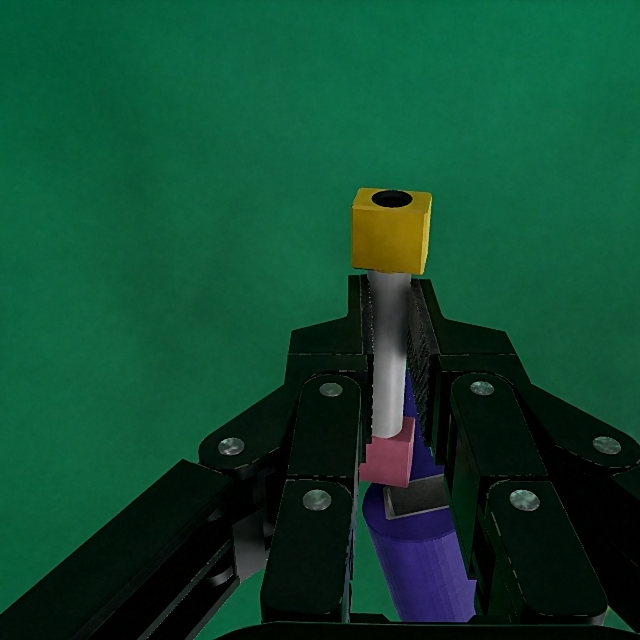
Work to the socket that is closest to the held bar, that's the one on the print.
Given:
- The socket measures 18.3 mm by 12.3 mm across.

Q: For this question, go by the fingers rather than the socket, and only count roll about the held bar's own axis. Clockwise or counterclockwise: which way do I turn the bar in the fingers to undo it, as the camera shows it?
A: counterclockwise

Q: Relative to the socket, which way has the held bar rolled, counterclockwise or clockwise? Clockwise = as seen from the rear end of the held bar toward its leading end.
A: Clockwise

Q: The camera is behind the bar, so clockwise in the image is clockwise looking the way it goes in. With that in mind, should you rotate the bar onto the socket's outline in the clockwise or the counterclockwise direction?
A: Rotate it in the counterclockwise direction.

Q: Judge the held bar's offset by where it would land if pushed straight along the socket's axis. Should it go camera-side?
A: Yes.

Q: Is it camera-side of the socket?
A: No.

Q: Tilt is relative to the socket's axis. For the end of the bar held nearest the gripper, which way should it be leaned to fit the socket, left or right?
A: left

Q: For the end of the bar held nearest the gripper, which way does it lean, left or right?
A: right

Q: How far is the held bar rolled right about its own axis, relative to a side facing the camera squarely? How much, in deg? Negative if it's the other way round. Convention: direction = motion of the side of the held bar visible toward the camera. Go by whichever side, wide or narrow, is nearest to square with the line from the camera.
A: -7

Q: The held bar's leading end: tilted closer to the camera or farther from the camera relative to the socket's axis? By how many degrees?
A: 10° farther
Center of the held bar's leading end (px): (381, 471)
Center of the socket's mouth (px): (420, 495)
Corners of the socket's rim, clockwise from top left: (386, 487), (449, 474), (456, 503), (390, 517)
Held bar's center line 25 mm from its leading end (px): (384, 405)
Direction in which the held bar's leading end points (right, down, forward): [0.02, 0.82, 0.57]
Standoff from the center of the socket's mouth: 8 mm
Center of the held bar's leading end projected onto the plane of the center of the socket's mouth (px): (387, 492)
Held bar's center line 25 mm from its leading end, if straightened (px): (358, 399)
